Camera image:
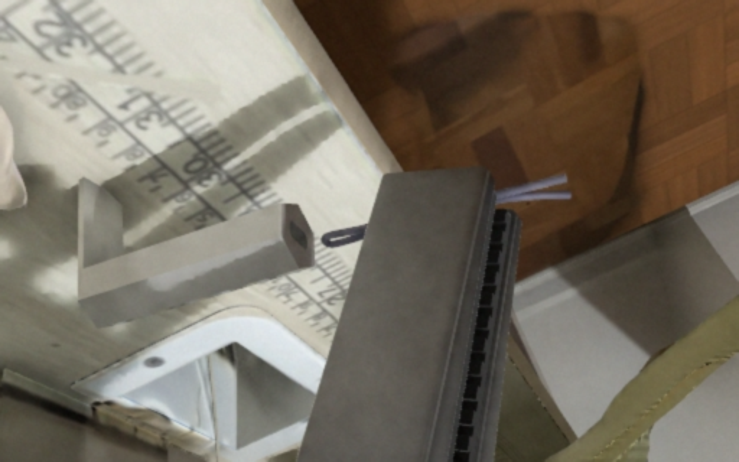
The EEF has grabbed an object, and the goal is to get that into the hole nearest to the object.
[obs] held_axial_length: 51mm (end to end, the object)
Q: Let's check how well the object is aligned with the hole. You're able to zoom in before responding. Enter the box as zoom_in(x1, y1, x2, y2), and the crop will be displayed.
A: zoom_in(270, 150, 420, 300)
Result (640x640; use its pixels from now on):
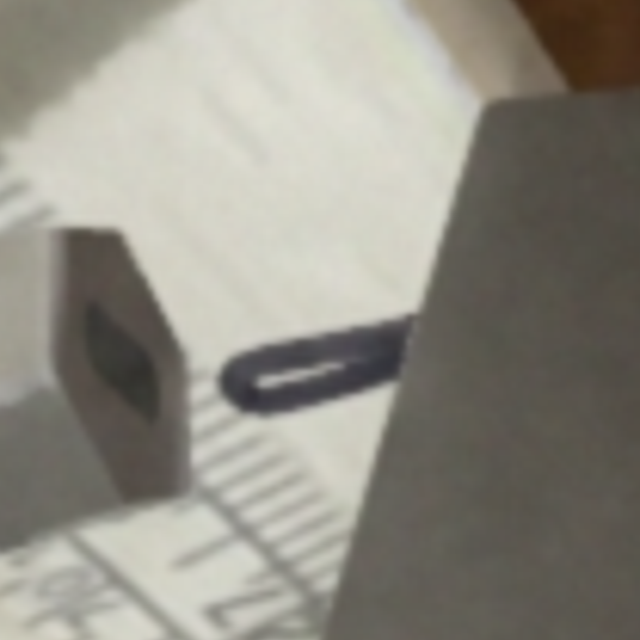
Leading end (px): (223, 394)
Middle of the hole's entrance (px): (122, 363)
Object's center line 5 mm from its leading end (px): (312, 371)
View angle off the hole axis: 66°
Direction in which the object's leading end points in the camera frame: [-0.88, 0.22, 0.43]
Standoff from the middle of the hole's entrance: 4 mm
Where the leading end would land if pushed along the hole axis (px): (151, 416)
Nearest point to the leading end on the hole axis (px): (195, 340)

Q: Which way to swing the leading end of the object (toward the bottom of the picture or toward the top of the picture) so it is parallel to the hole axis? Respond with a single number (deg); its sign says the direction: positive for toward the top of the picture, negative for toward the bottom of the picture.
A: -2

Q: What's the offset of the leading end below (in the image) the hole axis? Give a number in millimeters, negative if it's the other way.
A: +3

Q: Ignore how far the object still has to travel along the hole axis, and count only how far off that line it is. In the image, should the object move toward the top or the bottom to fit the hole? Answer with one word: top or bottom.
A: top

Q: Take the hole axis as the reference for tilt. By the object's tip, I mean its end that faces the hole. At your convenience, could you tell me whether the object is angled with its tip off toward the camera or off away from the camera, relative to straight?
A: Away

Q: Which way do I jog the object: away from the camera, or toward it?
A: toward
